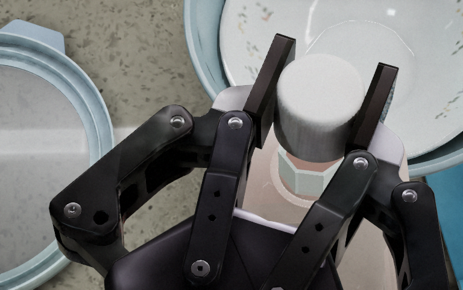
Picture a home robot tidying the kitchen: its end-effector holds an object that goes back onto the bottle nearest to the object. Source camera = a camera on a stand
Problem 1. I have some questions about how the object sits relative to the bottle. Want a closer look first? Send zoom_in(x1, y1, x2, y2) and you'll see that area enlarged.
zoom_in(230, 50, 380, 200)
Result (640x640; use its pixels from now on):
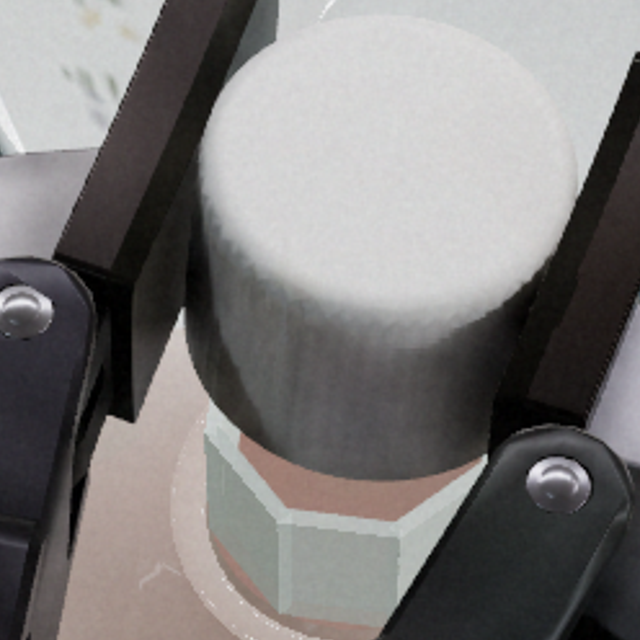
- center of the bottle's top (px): (359, 395)
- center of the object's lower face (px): (371, 325)
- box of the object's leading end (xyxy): [183, 171, 561, 484]
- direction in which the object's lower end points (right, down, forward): [0.00, 0.54, 0.84]
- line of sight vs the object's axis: 34°
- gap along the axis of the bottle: 4.0 mm
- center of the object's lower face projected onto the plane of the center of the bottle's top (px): (371, 345)
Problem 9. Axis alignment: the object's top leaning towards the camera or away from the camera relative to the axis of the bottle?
away
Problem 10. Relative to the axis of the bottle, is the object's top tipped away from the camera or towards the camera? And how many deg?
away, 9°
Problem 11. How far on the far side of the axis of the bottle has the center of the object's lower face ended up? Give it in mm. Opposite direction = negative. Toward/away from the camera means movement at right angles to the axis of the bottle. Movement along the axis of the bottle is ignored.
4.7
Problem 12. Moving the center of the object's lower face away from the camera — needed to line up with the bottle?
no
